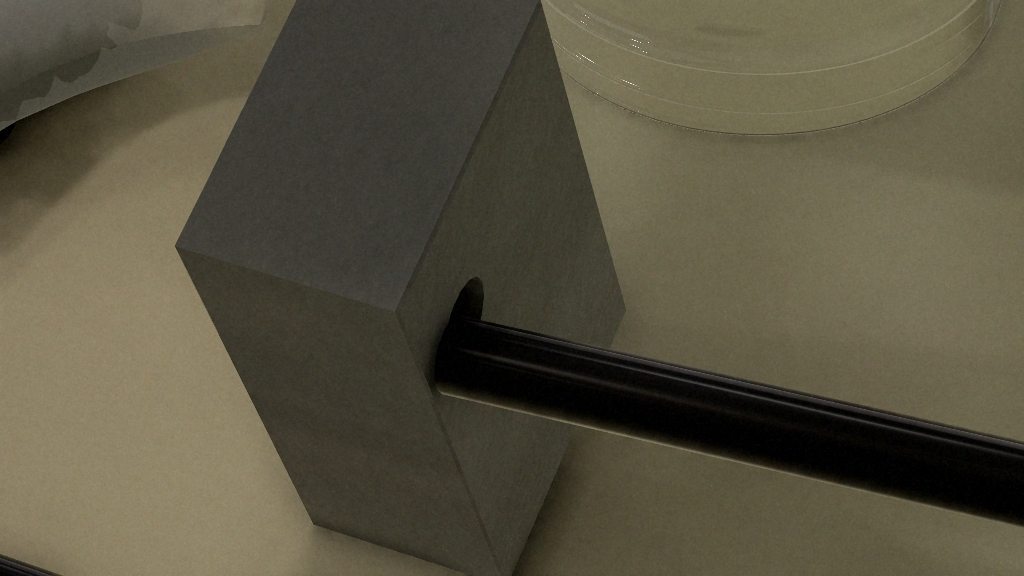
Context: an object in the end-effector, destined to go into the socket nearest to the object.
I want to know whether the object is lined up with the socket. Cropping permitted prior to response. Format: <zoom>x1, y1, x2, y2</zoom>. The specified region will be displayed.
<zoom>360, 190, 730, 560</zoom>
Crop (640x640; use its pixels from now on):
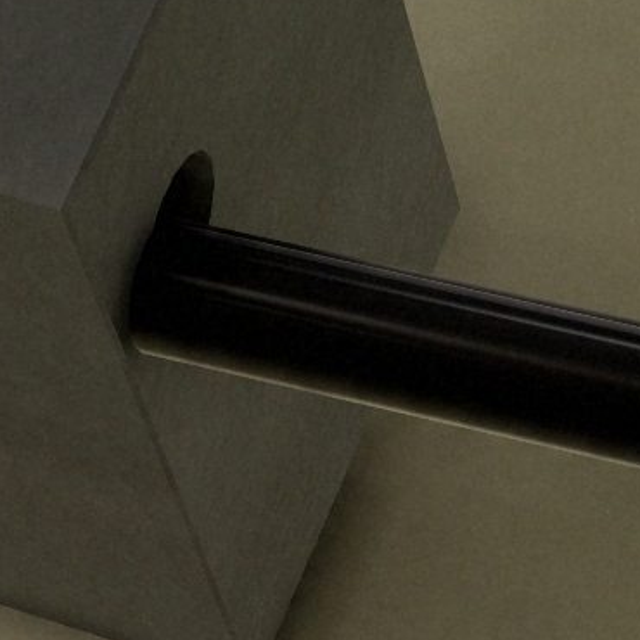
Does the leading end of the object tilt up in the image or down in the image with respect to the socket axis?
Down
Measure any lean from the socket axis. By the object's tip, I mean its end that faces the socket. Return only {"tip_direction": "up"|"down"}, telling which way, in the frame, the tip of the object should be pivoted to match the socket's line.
{"tip_direction": "up"}
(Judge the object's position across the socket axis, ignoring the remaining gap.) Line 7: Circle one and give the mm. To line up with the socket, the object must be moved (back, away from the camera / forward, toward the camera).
Back, away from the camera, 4.2 mm
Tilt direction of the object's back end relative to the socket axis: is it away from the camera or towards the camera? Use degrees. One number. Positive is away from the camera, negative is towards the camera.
-2.1
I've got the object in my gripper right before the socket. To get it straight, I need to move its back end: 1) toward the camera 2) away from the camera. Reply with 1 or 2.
2
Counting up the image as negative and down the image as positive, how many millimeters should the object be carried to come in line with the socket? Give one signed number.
-5.0 mm
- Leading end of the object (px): [157, 284]
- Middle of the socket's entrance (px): [180, 229]
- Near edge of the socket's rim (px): [154, 221]
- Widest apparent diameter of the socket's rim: 164 px
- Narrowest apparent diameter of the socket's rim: 52 px
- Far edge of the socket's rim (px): [205, 237]
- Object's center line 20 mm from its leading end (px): [380, 335]
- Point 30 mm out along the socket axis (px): [512, 328]
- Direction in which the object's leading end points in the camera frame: [-0.92, -0.20, 0.34]
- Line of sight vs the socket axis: 71.4°
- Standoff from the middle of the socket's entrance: 0.9 mm
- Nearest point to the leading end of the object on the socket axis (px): [189, 232]
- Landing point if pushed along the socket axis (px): [147, 282]
